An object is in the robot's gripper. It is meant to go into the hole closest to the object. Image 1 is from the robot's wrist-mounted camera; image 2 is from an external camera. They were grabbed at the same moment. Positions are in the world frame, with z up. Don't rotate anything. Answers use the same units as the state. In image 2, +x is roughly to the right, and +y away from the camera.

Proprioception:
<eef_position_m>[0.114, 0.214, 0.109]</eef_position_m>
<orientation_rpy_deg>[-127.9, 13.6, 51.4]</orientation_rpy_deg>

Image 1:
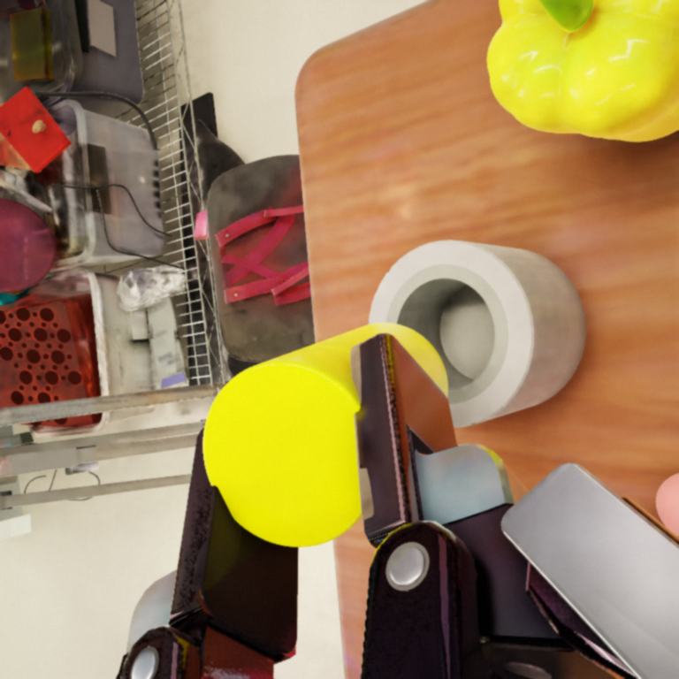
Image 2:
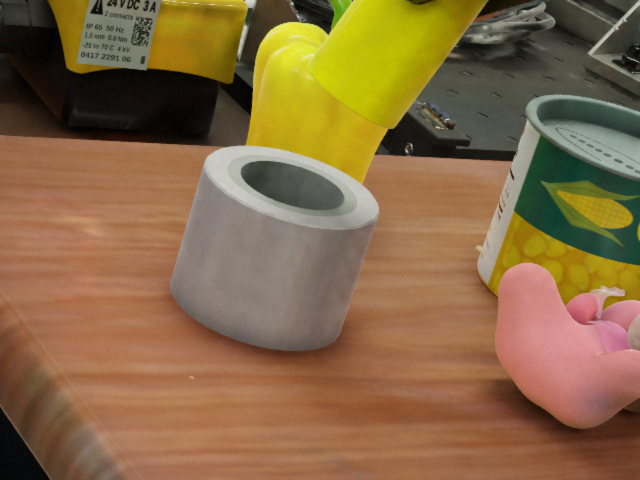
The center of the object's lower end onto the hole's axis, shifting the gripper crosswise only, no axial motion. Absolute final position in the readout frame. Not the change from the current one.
[0.107, 0.222, 0.109]
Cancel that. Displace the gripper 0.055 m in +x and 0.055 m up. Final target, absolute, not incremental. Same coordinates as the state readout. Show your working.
Now at [0.114, 0.214, 0.109]
Move by [0.055, 0.000, 0.055]
x: 0.114 + 0.055 = 0.169
y: 0.214 + 0.000 = 0.214
z: 0.109 + 0.055 = 0.164
So: [0.169, 0.214, 0.164]
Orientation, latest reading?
[-127.9, 13.6, 51.4]
